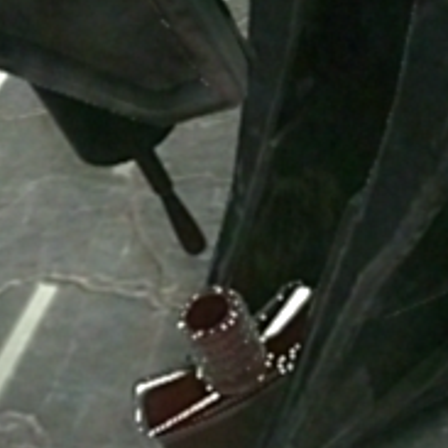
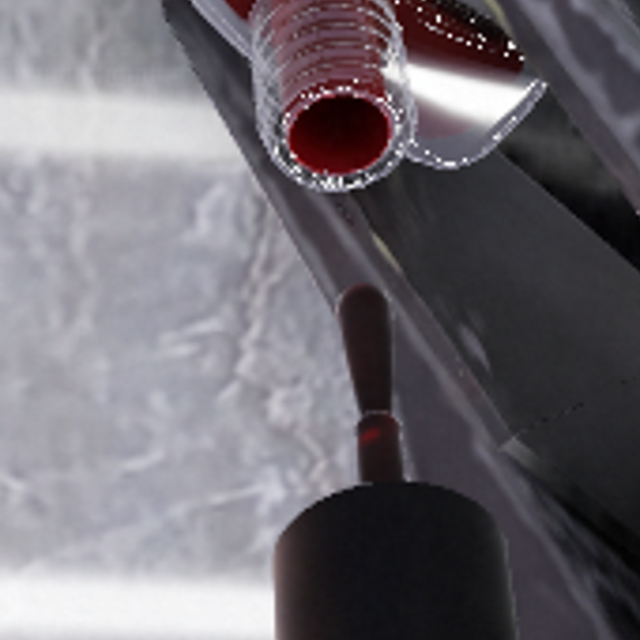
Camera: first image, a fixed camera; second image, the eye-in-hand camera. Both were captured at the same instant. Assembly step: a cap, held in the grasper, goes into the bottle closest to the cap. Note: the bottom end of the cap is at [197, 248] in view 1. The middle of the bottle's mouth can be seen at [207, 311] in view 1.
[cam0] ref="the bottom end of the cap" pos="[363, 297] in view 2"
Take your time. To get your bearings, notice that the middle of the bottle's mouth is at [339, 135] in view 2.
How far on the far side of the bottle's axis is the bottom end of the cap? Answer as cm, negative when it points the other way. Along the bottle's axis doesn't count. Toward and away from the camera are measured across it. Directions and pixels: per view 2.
0.34
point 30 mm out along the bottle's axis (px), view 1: [132, 180]
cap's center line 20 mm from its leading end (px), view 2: [381, 503]
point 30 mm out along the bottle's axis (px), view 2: [369, 423]
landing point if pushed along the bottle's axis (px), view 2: [349, 170]
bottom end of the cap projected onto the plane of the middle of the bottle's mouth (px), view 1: [227, 307]

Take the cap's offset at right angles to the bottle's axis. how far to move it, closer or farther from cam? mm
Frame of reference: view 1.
farther, 1.3 mm

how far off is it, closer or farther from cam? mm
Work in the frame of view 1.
closer, 1.3 mm

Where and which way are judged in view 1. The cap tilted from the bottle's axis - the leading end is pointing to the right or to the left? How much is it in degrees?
1° right
